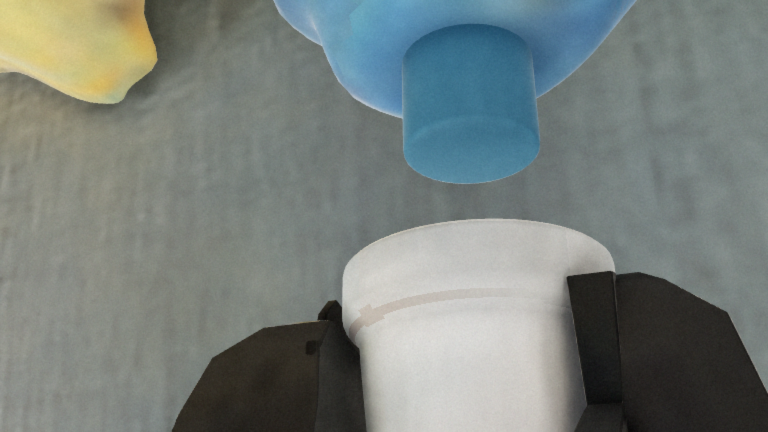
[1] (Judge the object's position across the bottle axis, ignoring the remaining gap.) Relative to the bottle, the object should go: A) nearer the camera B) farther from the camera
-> B
